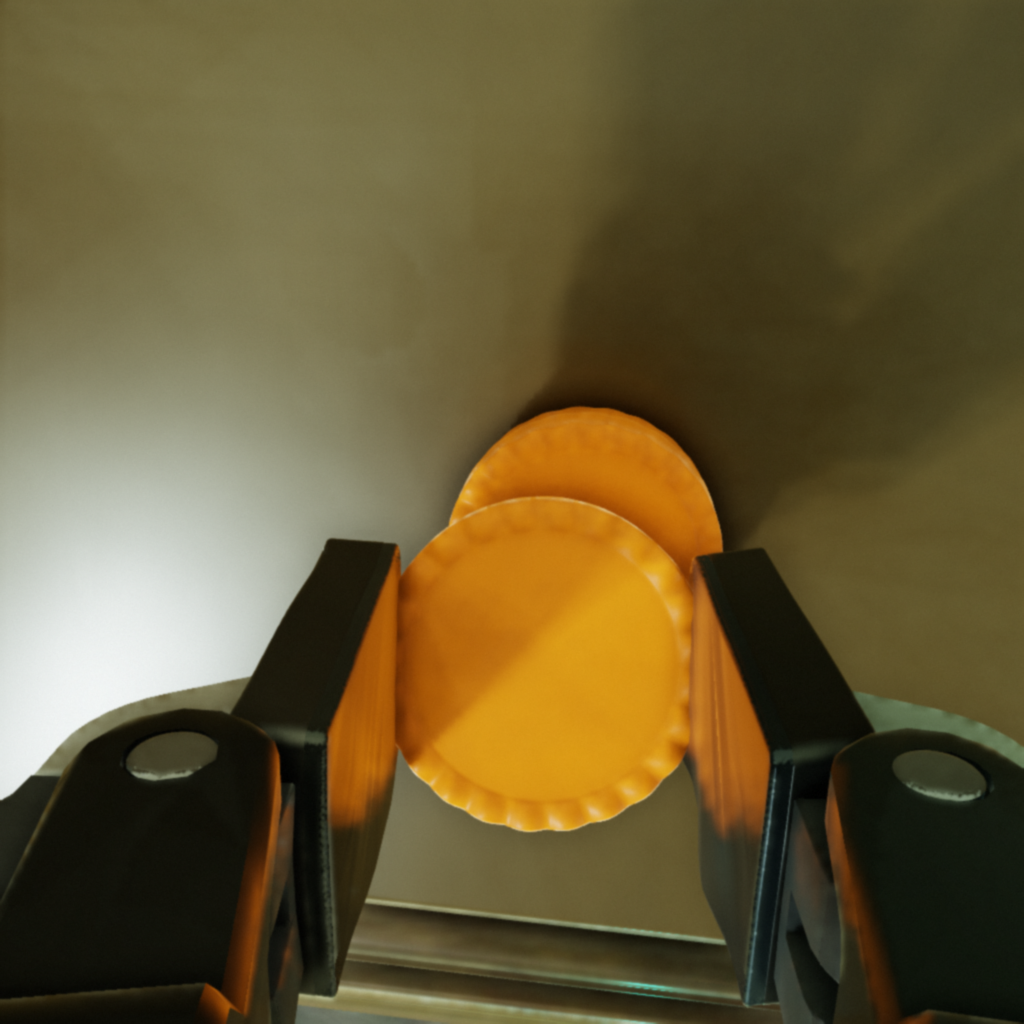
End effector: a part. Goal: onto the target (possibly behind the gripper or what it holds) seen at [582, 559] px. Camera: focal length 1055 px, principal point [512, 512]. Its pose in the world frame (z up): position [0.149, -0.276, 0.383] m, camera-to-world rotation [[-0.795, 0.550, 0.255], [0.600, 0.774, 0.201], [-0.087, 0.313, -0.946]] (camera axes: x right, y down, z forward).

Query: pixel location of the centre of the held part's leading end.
[541, 653]

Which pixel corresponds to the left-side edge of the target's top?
[444, 545]

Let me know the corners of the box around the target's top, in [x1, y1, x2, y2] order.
[445, 423, 723, 684]

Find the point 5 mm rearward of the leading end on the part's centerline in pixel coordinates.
[542, 664]

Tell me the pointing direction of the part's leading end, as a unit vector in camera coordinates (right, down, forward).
[0.02, -0.07, 1.00]

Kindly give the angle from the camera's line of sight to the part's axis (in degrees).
12 deg

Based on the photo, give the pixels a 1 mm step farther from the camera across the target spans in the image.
8.1

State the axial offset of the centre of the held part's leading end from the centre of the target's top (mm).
17 mm

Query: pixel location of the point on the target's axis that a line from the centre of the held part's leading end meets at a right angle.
[578, 622]

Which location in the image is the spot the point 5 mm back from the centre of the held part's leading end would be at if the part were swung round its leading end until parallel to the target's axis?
[538, 676]

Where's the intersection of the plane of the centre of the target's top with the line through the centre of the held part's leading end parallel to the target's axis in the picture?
[550, 588]

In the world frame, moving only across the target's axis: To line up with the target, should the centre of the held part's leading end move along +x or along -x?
-x

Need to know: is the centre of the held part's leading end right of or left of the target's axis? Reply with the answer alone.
Left

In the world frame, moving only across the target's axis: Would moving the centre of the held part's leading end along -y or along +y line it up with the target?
-y

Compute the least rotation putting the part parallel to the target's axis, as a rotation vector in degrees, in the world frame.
[-9, 12, 0]

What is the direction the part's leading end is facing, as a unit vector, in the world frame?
[0.20, 0.16, -0.97]

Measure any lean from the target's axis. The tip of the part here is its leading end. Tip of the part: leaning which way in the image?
Left

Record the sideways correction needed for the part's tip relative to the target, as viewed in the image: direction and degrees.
Right, 3°

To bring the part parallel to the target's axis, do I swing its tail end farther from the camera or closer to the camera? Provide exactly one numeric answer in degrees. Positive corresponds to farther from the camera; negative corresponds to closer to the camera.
15

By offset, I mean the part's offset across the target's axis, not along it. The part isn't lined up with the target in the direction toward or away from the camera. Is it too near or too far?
Too far
